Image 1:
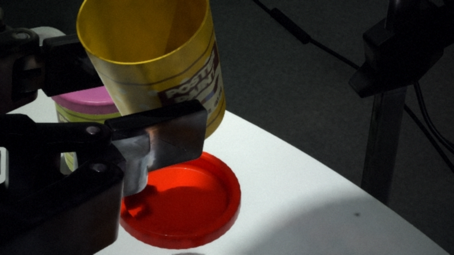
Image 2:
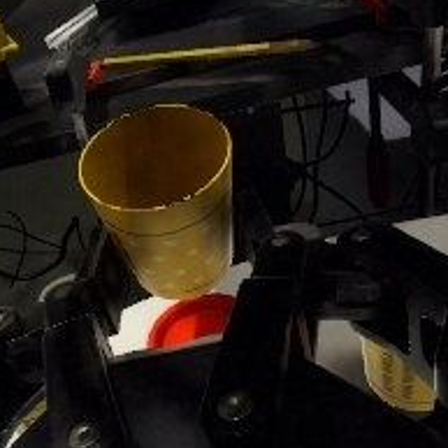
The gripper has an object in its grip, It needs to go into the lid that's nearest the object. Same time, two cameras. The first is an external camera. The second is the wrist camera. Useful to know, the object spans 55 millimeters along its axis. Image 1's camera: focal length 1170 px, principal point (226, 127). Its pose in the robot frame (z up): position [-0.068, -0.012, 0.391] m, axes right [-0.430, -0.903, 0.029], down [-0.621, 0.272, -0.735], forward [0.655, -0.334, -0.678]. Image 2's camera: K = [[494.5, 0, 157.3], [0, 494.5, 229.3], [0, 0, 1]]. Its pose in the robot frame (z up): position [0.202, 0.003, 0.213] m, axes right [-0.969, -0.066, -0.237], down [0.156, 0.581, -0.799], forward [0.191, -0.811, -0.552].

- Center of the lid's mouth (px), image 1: (176, 190)
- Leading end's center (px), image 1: (177, 113)
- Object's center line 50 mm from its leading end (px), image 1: (146, 23)
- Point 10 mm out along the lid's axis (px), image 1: (176, 172)
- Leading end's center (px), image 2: (183, 260)
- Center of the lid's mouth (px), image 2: (204, 334)
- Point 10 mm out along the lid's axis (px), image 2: (200, 317)
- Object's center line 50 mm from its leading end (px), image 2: (157, 165)
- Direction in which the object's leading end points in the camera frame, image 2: [0.20, 0.63, 0.75]
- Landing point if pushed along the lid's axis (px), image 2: (203, 333)
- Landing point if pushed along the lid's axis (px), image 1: (177, 189)
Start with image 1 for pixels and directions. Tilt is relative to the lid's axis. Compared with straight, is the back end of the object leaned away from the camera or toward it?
Toward the camera
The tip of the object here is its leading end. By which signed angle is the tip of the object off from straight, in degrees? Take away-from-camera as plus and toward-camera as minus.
+9°
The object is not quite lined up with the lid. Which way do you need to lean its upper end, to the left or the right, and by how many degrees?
To the right, 12°
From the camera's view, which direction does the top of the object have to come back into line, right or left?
Right
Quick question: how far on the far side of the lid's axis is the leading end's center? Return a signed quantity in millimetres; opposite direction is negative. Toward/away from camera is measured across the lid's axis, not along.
+0.7
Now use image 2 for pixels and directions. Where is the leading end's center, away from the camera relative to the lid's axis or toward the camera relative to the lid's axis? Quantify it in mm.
Away, 0.6 mm
